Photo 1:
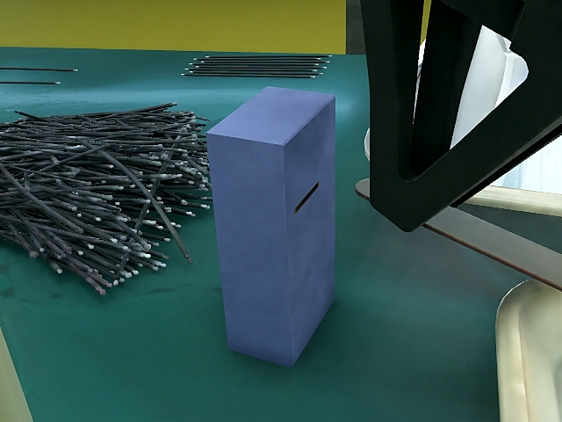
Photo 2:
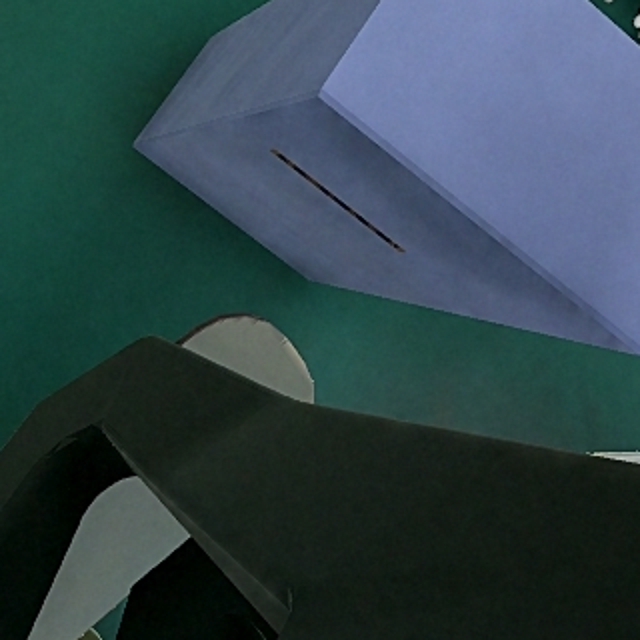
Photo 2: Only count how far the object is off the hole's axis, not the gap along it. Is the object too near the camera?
Yes

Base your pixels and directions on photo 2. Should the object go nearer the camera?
No

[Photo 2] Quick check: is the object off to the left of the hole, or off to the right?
It's off to the right.

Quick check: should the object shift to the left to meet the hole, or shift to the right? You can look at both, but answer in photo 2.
It should shift to the left.

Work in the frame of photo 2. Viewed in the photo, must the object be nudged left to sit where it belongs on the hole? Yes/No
Yes

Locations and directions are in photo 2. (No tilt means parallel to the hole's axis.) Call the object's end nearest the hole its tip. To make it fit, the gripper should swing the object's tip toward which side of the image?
Left

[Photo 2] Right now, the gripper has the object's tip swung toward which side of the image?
Right
